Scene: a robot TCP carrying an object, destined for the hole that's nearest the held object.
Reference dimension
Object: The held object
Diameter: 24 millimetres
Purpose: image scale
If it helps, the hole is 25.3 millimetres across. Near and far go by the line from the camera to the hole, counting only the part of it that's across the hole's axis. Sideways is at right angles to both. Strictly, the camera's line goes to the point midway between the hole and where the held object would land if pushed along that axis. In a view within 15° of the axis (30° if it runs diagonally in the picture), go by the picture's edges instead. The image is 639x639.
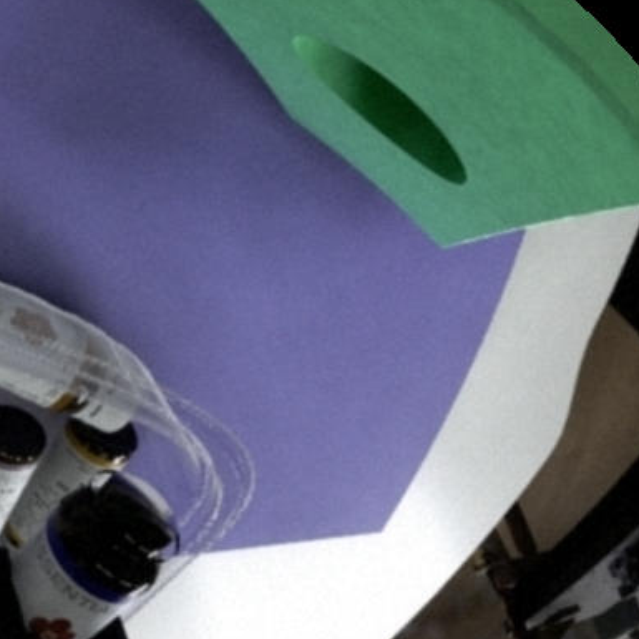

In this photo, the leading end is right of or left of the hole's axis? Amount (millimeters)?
Right, 13.4 mm

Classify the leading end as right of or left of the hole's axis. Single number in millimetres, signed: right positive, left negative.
13.4

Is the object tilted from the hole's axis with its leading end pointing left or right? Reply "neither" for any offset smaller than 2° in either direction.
neither

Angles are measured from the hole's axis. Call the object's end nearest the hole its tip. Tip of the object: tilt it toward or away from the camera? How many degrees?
Toward, 10°
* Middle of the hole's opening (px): [381, 108]
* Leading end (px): [144, 506]
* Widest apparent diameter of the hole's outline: 224 px
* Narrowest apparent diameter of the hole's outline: 46 px
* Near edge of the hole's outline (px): [388, 79]
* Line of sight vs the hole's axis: 76°
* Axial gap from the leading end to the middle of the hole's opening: 71.5 mm
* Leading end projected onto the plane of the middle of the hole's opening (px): [460, 191]
